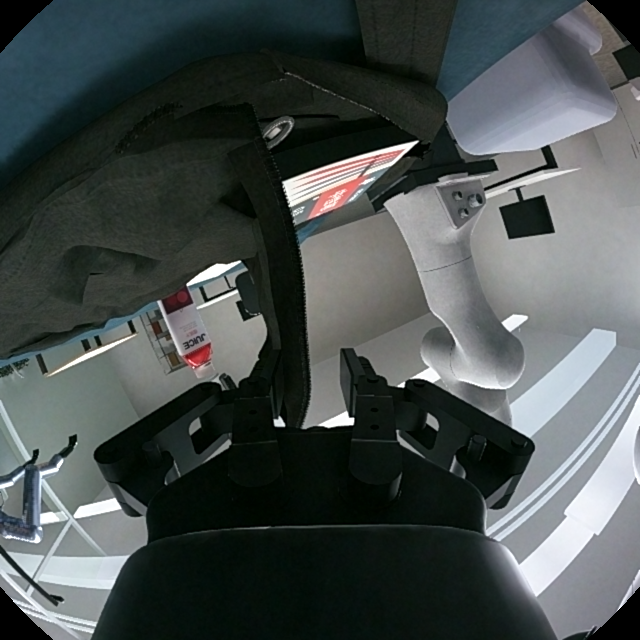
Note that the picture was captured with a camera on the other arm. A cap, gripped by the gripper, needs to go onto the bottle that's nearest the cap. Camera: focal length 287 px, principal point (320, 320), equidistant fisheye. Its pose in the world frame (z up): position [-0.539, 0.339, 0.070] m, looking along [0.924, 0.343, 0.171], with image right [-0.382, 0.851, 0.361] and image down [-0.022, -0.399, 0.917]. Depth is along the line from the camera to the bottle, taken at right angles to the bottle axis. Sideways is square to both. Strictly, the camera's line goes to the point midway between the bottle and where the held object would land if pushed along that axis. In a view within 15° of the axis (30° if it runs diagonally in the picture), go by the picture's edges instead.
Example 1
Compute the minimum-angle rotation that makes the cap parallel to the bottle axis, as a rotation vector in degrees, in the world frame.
[7, 2, 0]
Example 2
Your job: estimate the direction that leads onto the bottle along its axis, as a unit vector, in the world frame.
[0.00, 0.00, -1.00]
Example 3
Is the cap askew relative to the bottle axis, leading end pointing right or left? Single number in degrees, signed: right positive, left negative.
-7
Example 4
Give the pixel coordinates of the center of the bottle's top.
(206, 373)
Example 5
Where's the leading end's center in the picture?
(208, 378)
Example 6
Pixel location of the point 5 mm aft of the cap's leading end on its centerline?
(210, 380)
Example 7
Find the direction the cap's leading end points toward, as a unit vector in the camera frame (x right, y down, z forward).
[-0.47, -0.86, -0.17]
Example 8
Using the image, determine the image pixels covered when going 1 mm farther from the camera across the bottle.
0.1
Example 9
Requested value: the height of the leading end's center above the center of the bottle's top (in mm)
9.7 mm
